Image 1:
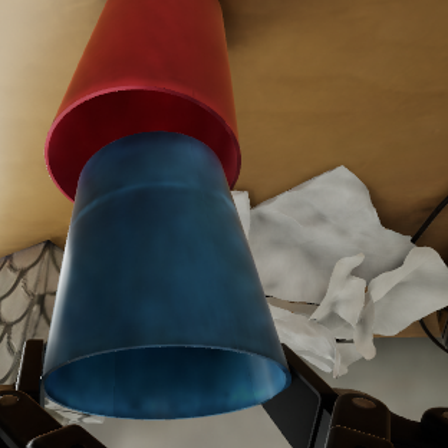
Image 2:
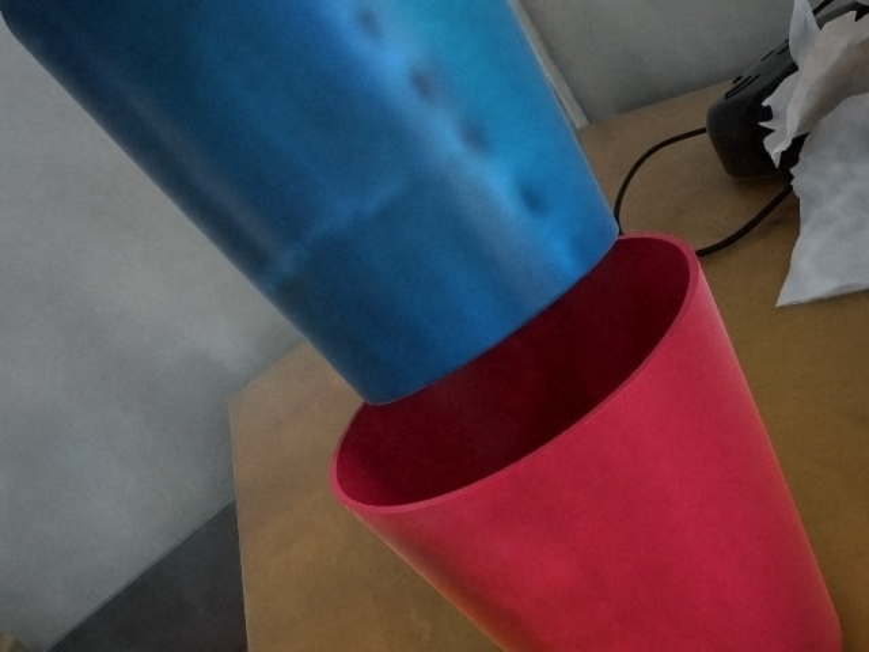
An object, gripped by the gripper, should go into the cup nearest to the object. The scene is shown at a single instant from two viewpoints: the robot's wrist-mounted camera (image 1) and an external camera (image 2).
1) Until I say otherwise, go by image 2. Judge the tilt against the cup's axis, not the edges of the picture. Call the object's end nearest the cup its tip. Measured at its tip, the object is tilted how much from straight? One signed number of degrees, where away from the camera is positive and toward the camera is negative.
-9°

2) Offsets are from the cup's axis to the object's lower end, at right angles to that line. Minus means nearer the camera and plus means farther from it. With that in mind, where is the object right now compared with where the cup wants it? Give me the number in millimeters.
+4.4 mm

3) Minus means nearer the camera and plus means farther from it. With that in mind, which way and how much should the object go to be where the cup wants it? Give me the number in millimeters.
-4.4 mm

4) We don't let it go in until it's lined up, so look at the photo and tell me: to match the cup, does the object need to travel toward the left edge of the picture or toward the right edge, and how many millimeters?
Toward the left edge, 3.1 mm

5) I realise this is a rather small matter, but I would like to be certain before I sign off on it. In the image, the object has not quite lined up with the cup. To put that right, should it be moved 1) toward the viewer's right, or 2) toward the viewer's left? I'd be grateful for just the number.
2
